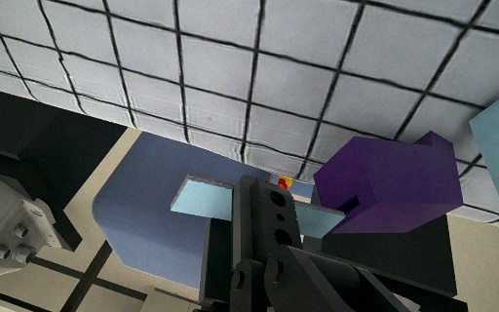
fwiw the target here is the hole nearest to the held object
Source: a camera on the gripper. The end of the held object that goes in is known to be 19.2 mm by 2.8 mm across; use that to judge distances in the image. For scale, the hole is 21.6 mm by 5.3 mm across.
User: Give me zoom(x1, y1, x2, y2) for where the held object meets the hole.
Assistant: zoom(200, 62, 450, 312)
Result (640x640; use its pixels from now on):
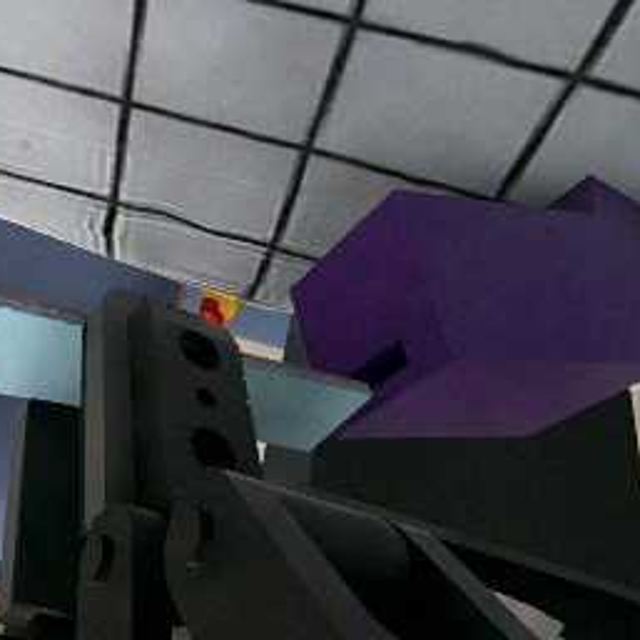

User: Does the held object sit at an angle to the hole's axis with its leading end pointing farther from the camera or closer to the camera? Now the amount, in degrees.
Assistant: farther, 5.4°

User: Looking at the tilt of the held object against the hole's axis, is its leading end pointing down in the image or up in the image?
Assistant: down

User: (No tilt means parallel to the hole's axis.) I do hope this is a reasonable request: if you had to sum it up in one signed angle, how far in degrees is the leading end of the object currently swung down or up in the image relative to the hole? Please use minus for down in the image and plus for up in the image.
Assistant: -9.5°

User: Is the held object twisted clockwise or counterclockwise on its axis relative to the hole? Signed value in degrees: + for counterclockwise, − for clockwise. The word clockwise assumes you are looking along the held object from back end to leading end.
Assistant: 12.5

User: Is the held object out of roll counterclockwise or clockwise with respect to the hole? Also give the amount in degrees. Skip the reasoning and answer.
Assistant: counterclockwise, 12.5°

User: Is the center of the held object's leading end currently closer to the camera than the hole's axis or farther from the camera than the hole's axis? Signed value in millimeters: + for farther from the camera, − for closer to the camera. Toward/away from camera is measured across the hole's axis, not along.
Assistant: -1.1

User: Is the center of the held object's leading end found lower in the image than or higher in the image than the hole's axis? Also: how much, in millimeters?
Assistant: lower, 8.2 mm

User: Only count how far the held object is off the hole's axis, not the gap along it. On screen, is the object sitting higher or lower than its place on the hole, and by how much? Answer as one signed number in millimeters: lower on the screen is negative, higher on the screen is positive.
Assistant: -8.2 mm

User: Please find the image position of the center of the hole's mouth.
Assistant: (370, 375)

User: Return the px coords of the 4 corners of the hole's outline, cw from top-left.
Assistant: (335, 384), (400, 338), (409, 364), (342, 409)

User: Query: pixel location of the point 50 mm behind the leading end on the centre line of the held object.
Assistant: (102, 367)

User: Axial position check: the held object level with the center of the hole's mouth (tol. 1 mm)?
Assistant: no

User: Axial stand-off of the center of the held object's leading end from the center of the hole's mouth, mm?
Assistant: 8.9 mm

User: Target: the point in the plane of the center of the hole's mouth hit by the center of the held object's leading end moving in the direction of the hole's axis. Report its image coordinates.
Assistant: (375, 418)

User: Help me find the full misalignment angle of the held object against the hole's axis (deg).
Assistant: 10.9°
